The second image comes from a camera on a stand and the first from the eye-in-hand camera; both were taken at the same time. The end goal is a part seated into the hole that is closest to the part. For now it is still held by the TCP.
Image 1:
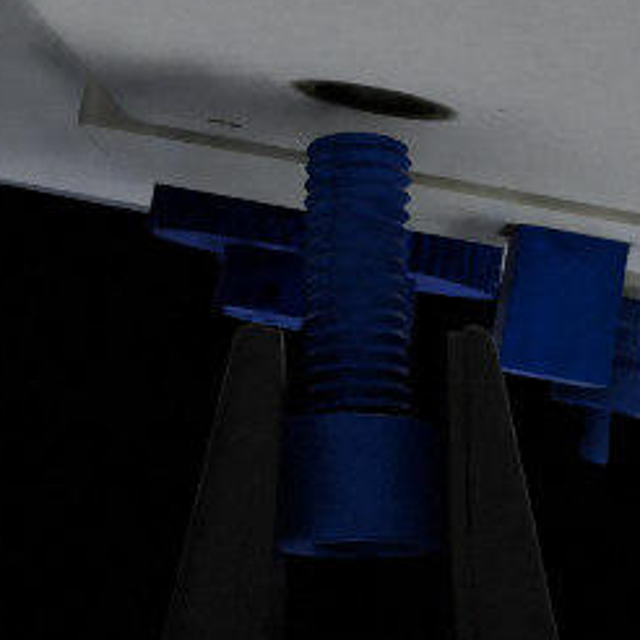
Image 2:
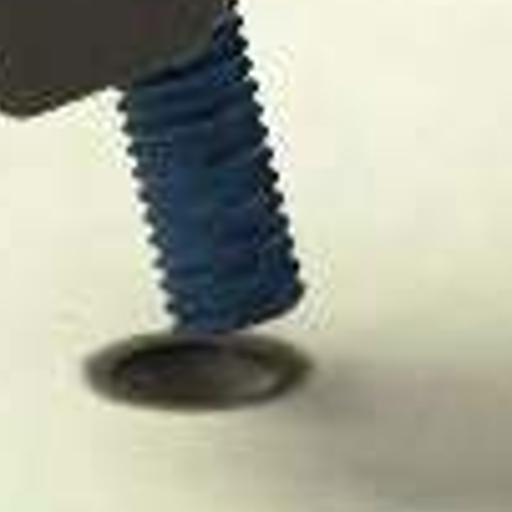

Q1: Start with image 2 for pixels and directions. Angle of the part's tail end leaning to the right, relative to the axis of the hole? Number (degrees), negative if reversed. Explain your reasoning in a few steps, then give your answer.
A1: Leading end at (239, 315)
10 mm back along its center line: (200, 143)
If it were straight, that would be at (238, 147)
The difference has a component of 37.9 px to the left
At about 18.12 px/mm, that's 37.9 / 18.12 = 2.1 mm
Its tail end leans asin(2.1 / 10) = 12° that way, so its leading end points to the right
So: -12
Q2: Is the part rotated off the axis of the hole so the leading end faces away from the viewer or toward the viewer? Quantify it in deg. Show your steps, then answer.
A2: If it were straight, the part would be seen about 68° from end-on
It's seen about 78° from end-on
Its tail end leans 78 - 68 = 10° away from the viewer, so its leading end points toward the viewer
So: toward, 10°
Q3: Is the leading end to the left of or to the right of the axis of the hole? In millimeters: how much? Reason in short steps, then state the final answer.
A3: Leading end at (239, 315), hole at (195, 370)
Gap along the axis ≈ 3.4 mm
Pushed straight in, it lands at (239, 372)
Its miss has a component of 44.2 px to the right
Scale that way ≈ 17.99 px/mm
Offset = 44.2 / 17.99 = 2.5 mm
So: right, 2.5 mm
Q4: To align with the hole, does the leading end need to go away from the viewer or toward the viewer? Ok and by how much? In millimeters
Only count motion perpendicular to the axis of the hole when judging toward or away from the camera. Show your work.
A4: Image 2: leading end at (239, 315), hole at (195, 370)
Image 1: leading end at (358, 148), hole at (374, 100)
Let g be the gap along the axis, d the offset away from image 2's camera, and s the offset to the right in image 2
s ≈ 2.5 mm
In image 2 it looks 3.0 mm out along the axis: 0.93 g + 0.38 d = 3.0
In image 1 it looks -0.5 mm across the axis (right is positive): 0.99 d - 0.11 s = -0.5
Solving: g = 3.3 mm, d = -0.2 mm
So: away, 0.2 mm
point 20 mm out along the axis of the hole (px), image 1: (323, 378)
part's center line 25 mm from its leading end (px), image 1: (360, 501)
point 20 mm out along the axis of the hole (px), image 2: (192, 33)
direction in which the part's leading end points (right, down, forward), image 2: [0.22, 0.95, 0.20]
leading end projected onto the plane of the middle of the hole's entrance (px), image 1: (366, 103)
